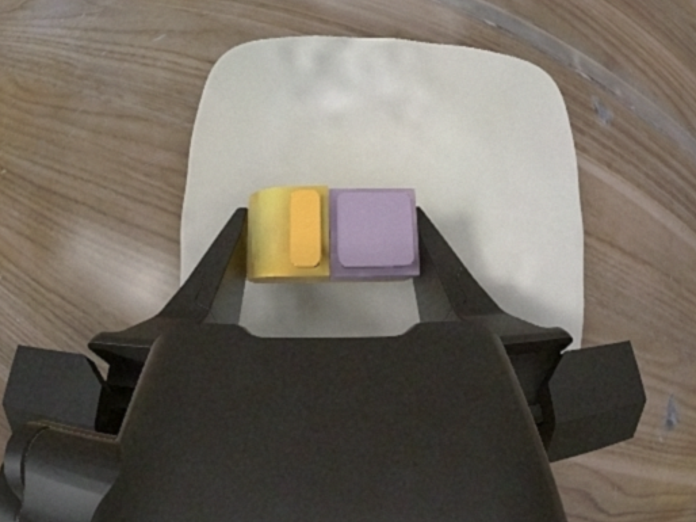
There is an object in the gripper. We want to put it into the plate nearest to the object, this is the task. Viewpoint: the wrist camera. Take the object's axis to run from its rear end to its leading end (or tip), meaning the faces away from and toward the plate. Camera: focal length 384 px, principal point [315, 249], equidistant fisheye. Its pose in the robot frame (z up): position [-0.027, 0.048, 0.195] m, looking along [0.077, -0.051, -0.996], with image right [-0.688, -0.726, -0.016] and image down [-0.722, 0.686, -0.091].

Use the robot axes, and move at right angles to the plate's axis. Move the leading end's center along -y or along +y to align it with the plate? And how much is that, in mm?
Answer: 31.6 mm -y

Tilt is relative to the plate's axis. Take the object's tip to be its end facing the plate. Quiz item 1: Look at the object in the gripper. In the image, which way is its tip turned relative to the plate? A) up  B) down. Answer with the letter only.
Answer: B

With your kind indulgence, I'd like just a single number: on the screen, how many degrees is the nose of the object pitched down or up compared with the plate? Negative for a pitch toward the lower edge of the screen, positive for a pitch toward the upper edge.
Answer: -4°

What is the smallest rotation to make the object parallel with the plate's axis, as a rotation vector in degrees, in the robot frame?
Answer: [-2, -4, 0]

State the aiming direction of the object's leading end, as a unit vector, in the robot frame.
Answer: [-0.06, 0.04, -1.00]

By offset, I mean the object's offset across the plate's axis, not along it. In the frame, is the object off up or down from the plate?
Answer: down

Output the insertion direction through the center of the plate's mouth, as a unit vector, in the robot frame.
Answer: [0.00, 0.00, -1.00]

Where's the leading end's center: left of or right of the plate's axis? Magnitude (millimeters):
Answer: 34.7 mm left

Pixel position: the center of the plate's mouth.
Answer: [401, 228]

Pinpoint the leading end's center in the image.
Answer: [328, 245]

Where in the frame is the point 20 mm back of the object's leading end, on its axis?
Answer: [329, 236]

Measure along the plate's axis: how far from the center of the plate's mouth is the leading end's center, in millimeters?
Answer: Hard to tell from nearly end-on: roughly 11 to 30 mm. A look from the side would settle it.

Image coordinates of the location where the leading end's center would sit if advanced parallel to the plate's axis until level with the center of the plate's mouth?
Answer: [328, 248]

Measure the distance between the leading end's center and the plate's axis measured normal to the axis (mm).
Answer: 35.9
